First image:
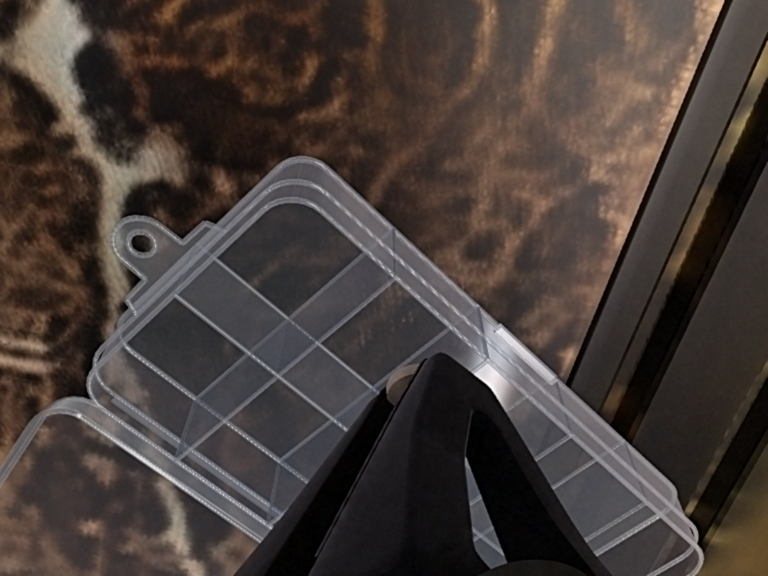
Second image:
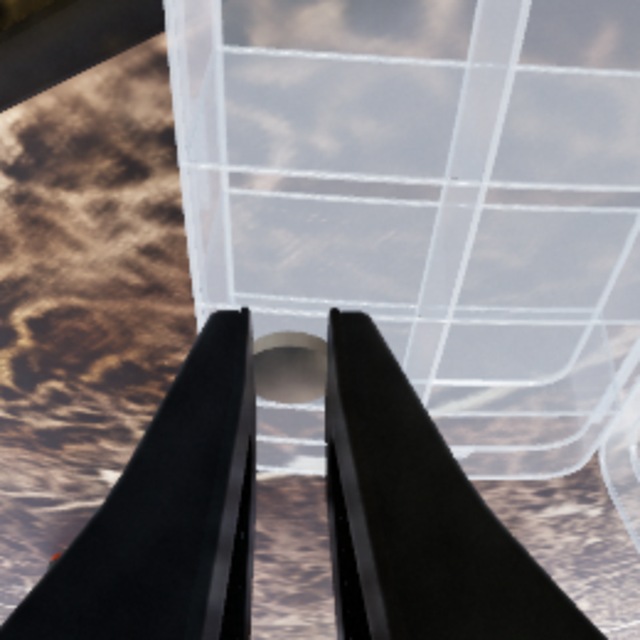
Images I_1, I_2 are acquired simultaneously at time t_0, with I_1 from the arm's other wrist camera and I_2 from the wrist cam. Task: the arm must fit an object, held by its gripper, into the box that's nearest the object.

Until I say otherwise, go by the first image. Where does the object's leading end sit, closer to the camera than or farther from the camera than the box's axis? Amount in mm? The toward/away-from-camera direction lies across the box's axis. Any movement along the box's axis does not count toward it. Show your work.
The first image: leading end at [418, 382], box at [469, 441]
The second image: leading end at [290, 354], box at [328, 252]
Let g be the gap along the axis, d the offset away from the first image's camera, and s the offset to the right in the first image
s ≈ -8.9 mm
In the first image it looks -11.8 mm out along the axis: 0.65 g + 0.76 d + 0.03 s = -11.8
In the second image it looks 13.5 mm out along the axis: 0.78 g - 0.49 d - 0.4 s = 13.5
Solving: g = 2.1 mm, d = -17.0 mm
So: Closer, 17.0 mm
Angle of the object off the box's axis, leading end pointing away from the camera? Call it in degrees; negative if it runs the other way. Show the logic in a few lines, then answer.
If it were straight, the object would be seen about 37° from end-on
It's seen about 45° from end-on
Its tail end leans 45 - 37 = 8° farther from the camera, so its leading end points closer to the camera
So: -8
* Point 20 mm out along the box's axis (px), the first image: [478, 516]
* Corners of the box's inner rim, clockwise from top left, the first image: [373, 448], [487, 363], [567, 434], [454, 512]
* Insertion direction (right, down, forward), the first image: [0.01, -0.51, 0.86]
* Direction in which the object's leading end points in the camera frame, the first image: [-0.04, -0.63, 0.78]
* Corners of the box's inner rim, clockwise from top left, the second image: [187, 166], [480, 186], [445, 319], [201, 302]
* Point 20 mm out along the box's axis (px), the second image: [317, 409]
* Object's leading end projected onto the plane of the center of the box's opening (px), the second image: [291, 341]
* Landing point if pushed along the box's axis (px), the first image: [417, 376]
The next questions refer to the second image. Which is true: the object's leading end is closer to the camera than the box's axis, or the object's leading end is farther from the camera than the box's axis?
Farther
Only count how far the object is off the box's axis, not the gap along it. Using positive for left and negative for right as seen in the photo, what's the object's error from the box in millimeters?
+3.4 mm
